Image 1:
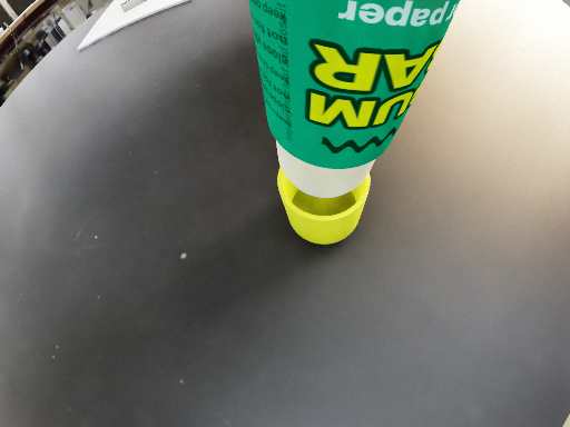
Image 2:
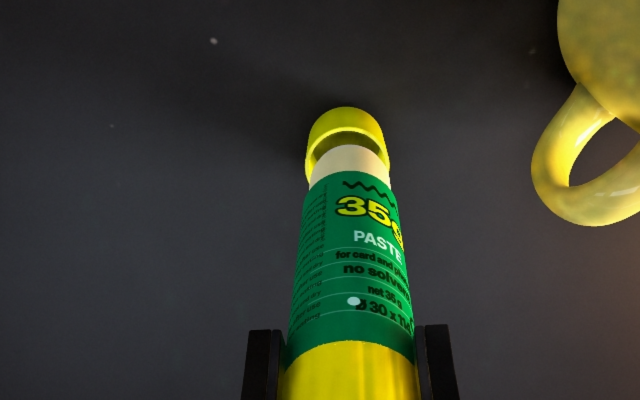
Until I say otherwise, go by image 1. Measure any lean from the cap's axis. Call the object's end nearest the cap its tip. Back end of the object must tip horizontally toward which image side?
Left

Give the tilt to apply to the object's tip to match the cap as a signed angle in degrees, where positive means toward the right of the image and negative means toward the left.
+5°

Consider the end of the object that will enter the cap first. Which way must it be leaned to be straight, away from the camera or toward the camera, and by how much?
Toward the camera, 5°

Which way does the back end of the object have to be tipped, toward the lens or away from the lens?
Away from the lens

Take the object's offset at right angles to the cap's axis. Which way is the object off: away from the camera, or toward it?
away
